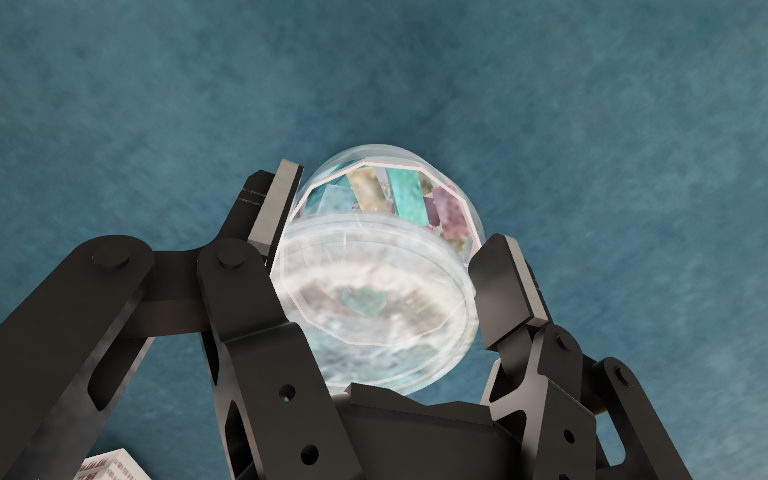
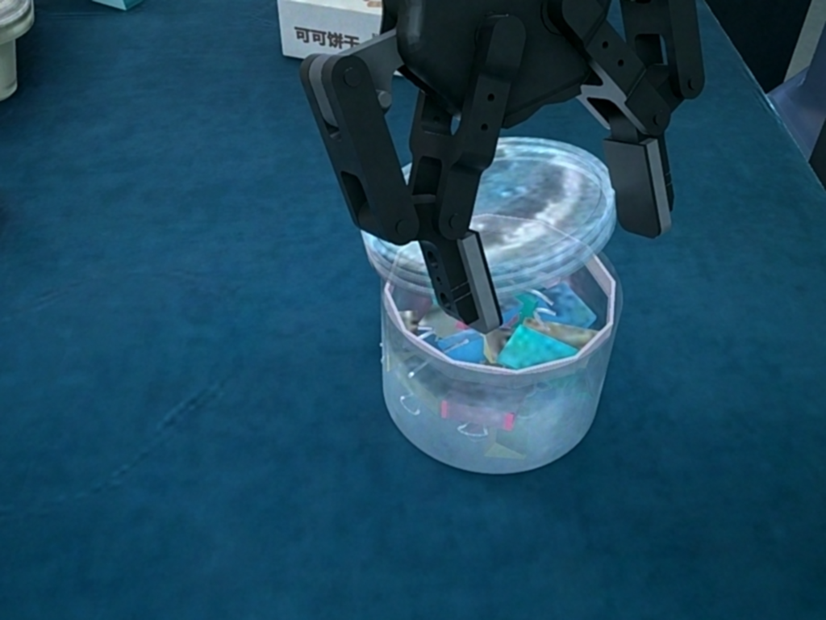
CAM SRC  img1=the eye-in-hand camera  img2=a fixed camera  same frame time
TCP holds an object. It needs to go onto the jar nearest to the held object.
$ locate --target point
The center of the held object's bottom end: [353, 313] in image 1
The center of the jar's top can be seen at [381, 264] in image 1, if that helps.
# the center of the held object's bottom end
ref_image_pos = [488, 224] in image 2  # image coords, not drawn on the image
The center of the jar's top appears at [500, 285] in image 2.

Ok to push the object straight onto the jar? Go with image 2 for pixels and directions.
Not yet. Swing the object's rear end 13° to the right and 5° toward the viewer, pivoting on its leading end. Move the object 7 mm to the right and 18 mm toward the viewer. Then push it straight on.
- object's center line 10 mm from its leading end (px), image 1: [353, 331]
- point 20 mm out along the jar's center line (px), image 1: [383, 285]
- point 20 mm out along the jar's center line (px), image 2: [504, 247]
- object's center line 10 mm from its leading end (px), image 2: [484, 203]
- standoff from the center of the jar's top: 16 mm
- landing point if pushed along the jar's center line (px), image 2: [485, 254]
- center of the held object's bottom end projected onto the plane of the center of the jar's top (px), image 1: [354, 293]
